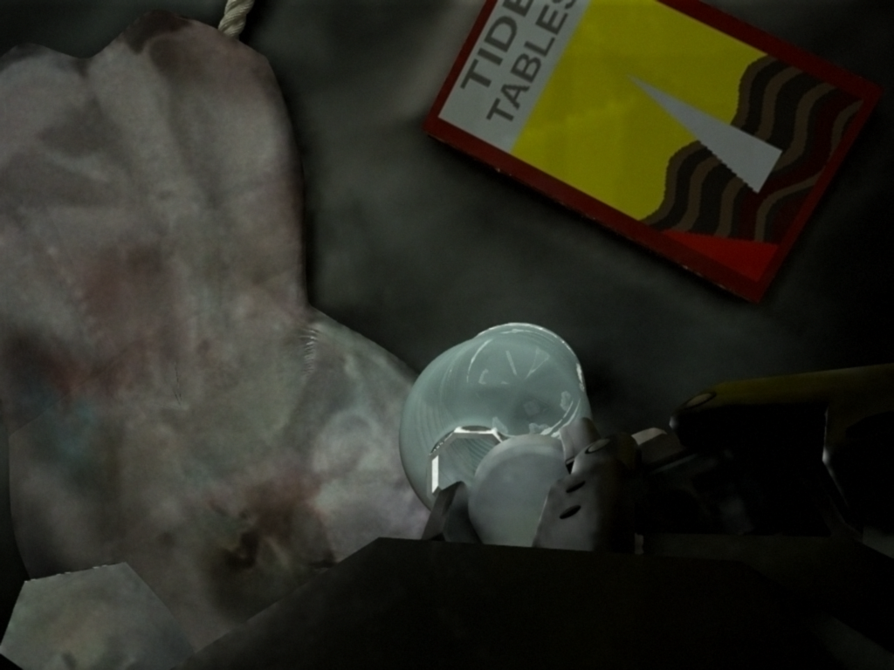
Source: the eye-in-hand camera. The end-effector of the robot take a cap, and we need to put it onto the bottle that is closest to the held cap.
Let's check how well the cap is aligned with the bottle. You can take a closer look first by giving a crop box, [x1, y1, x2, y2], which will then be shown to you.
[350, 300, 720, 670]
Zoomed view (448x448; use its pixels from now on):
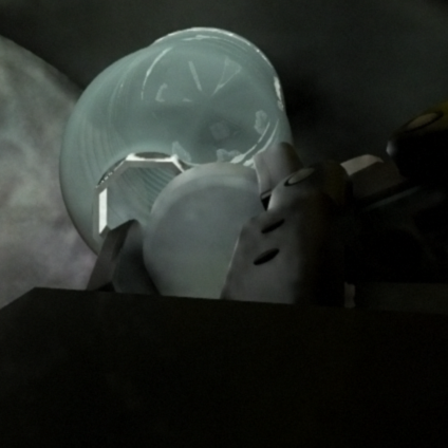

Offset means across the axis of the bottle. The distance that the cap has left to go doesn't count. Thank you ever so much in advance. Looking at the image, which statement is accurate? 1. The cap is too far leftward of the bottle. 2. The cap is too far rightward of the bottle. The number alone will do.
2

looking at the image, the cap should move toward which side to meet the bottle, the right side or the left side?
the left side

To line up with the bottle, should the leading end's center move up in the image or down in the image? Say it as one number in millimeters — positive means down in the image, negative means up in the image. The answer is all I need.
-2.1

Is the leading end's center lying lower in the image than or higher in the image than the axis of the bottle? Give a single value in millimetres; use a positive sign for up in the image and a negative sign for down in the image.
-2.1

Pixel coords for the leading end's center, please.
(222, 235)

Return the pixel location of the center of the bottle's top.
(148, 217)

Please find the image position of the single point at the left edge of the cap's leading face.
(147, 233)

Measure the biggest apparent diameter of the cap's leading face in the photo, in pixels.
153

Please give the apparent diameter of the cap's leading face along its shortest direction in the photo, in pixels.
146

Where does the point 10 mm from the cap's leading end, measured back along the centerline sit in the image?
(222, 252)

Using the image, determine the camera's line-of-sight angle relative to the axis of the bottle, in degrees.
15

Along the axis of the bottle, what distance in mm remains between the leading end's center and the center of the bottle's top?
4.0 mm

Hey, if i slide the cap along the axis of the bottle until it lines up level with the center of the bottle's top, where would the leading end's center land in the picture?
(223, 230)

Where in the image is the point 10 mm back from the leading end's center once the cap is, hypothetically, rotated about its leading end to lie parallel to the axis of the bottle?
(220, 249)
